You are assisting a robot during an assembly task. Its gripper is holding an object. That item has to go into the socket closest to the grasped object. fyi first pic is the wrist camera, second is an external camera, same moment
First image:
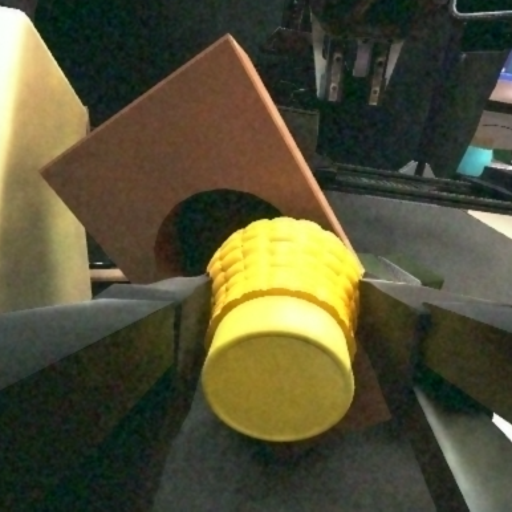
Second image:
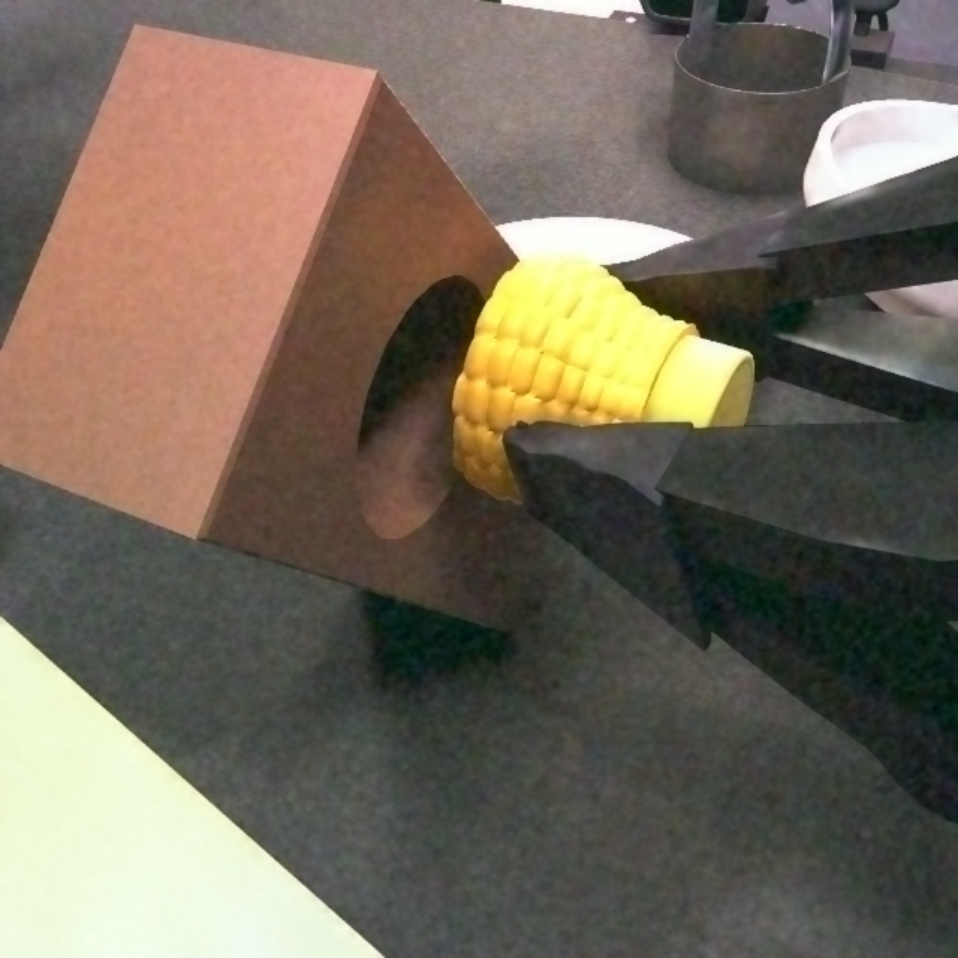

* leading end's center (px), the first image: (283, 283)
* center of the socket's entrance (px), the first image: (228, 261)
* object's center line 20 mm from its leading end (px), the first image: (280, 330)
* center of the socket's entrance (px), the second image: (429, 410)
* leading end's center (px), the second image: (507, 369)
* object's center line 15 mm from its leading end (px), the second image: (593, 396)
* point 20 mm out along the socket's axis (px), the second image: (549, 447)
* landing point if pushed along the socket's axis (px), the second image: (478, 361)
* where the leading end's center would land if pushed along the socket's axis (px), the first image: (283, 274)
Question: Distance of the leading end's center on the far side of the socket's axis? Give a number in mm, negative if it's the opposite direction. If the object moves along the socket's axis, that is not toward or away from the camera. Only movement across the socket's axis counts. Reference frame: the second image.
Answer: 13
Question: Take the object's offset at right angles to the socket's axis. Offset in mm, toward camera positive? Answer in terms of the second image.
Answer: -13 mm
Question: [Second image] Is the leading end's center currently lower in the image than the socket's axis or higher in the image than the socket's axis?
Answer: higher
